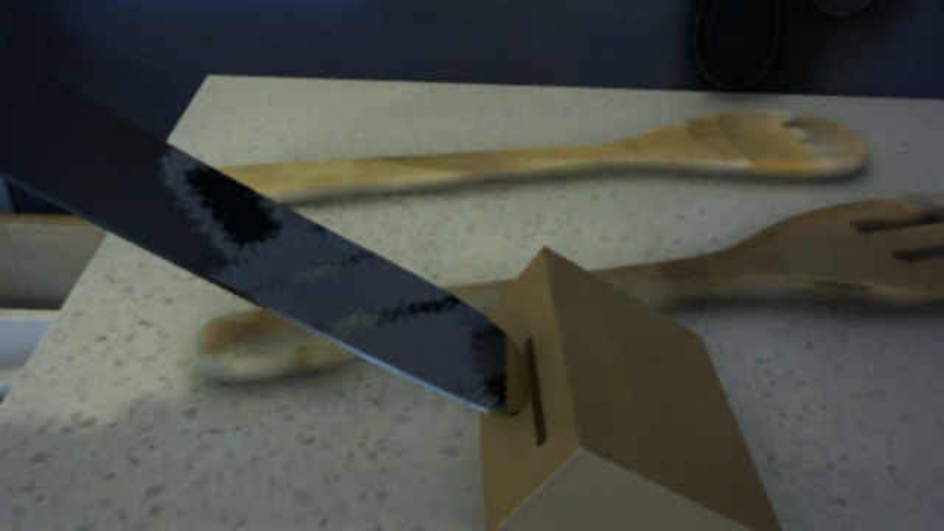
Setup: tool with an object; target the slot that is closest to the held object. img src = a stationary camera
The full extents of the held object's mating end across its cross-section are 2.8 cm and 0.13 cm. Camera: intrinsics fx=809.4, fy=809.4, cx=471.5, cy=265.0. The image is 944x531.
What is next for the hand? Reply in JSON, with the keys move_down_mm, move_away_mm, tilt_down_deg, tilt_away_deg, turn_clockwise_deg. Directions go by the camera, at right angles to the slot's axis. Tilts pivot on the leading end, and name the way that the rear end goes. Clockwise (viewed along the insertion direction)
{"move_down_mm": 0.5, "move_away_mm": -1.7, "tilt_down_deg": 0, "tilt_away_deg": 0, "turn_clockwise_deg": -3}
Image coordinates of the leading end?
(530, 382)
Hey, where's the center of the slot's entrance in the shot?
(534, 387)
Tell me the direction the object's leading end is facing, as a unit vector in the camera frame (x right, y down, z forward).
[0.83, 0.44, 0.34]
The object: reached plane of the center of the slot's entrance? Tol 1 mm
Yes
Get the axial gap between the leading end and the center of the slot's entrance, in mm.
0 mm
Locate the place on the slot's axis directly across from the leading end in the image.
(533, 387)
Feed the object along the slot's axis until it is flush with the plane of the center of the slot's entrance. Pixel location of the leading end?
(531, 383)
